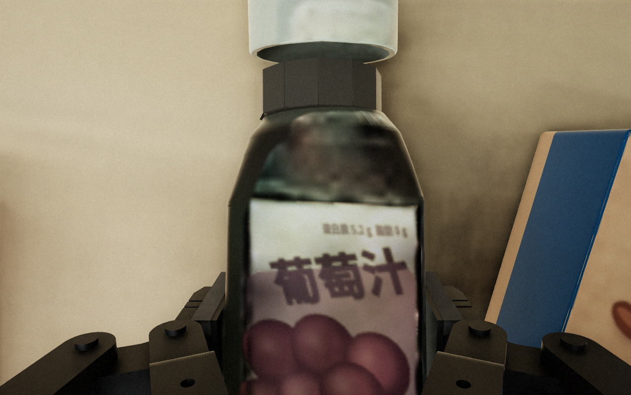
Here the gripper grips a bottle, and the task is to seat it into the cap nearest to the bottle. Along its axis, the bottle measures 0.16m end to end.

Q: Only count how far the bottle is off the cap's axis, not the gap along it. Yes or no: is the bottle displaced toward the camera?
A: No
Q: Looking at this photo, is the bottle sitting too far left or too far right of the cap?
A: It's sitting too far left.
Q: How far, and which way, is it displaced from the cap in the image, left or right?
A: 0.8 mm left
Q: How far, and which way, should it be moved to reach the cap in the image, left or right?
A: 0.8 mm right
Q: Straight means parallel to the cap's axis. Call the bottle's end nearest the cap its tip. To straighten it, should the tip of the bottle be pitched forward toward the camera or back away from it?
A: The tip should be pitched forward toward the camera.
